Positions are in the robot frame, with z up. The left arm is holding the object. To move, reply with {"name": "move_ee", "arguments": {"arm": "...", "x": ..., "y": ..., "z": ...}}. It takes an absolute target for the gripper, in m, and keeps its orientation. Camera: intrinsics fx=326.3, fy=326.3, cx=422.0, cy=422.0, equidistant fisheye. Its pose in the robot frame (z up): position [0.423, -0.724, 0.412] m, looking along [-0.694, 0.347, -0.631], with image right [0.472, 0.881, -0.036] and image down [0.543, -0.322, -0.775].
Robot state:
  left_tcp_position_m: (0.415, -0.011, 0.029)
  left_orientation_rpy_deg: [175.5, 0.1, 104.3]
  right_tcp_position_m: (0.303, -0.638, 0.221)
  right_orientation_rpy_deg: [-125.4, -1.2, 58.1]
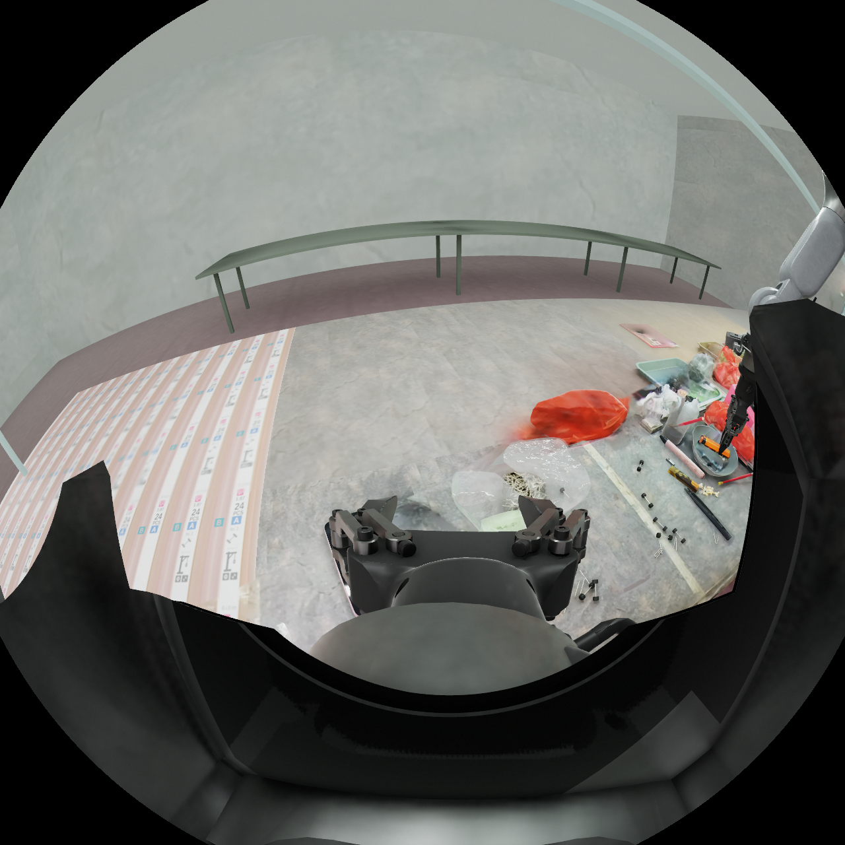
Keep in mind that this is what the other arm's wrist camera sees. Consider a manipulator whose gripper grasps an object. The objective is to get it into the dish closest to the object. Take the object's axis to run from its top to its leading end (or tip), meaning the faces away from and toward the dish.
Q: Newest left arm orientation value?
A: [175.5, 0.1, 104.3]
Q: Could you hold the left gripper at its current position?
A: {"name": "move_ee", "arguments": {"arm": "left", "x": 0.415, "y": -0.011, "z": 0.029}}
